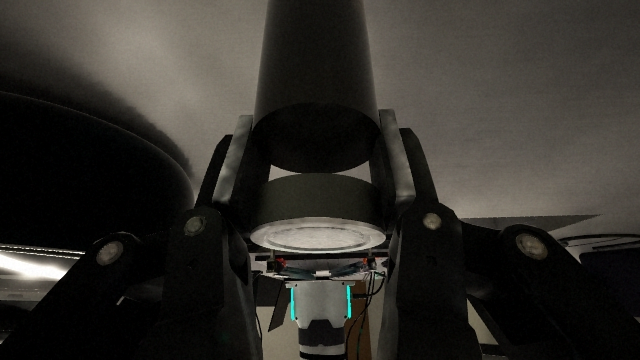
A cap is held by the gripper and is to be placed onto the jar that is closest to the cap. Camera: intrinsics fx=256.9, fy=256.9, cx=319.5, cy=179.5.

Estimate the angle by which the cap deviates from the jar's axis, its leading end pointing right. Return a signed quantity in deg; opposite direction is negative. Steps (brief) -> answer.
Leading end at (318, 201)
10 mm back along its center line: (317, 232)
If it were straight, that would be at (318, 232)
The difference has a component of 0.4 px left
At about 3.25 px/mm, that's 0.4 / 3.25 = 0.1 mm
Its rear end leans asin(0.1 / 10) = 1° that way, so its leading end points right
Answer: 1
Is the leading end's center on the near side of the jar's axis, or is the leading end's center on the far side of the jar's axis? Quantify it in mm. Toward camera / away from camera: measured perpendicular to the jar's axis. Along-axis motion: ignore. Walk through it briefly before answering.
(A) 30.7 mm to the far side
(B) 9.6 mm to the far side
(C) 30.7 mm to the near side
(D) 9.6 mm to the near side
Leading end at (318, 201), jar at (316, 146)
Gap along the axis ≈ 14.8 mm
Pushed straight on, it lands at (317, 161)
Its miss has a component of 14.7 px to the far side
Scale that way ≈ 1.53 px/mm
Offset = 14.7 / 1.53 = 9.6 mm
Answer: B
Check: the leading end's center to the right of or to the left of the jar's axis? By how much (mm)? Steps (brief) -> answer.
Leading end at (318, 201), jar at (316, 146)
Gap along the axis ≈ 14.8 mm
Pushed straight on, it lands at (317, 161)
Its miss has a component of 1.1 px right
Scale that way ≈ 3.02 px/mm
Offset = 1.1 / 3.02 = 0.4 mm
Answer: right, 0.4 mm
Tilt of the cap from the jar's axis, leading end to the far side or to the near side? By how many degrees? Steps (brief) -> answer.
If it were straight, the cap would be seen about 70° from end-on
It's seen about 69° from end-on
Its rear end leans 70 - 69 = 1° to the near side, so its leading end points to the far side
Answer: far side, 1 deg
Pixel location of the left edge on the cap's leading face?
(255, 201)
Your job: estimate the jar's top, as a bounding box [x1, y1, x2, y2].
[250, 101, 381, 174]
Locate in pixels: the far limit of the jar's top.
(316, 174)
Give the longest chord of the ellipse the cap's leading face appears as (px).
127 px
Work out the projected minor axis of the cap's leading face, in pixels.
47 px
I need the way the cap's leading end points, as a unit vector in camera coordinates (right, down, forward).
[0.00, -0.90, 0.44]
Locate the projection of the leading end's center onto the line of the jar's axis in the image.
(316, 190)
